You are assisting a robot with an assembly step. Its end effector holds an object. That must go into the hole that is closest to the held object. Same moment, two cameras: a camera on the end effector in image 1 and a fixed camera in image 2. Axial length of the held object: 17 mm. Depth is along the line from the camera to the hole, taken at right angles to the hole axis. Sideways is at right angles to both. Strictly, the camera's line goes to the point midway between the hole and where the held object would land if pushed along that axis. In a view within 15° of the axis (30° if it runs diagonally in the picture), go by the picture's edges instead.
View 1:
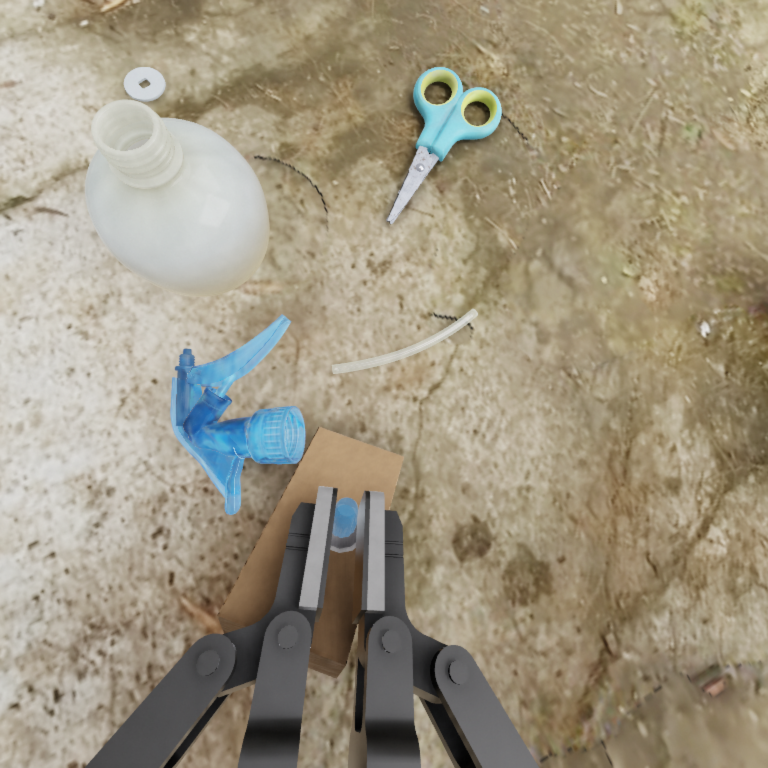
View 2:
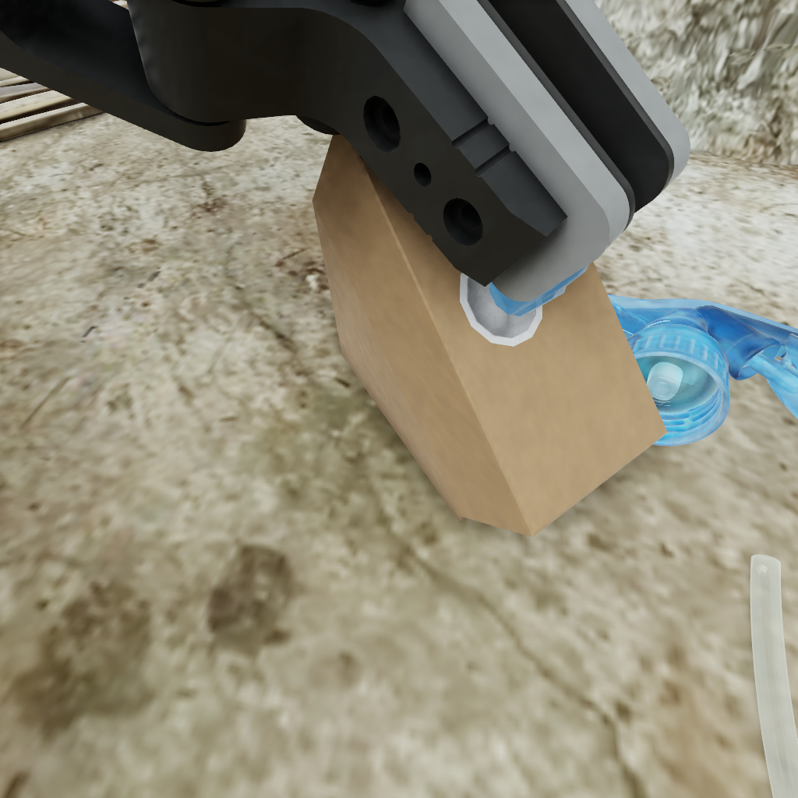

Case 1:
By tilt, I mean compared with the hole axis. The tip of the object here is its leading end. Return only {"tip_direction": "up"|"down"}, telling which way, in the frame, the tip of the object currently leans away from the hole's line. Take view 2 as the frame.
{"tip_direction": "down"}
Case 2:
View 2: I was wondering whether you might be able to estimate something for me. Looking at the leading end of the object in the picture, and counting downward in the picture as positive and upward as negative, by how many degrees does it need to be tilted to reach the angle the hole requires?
-4°
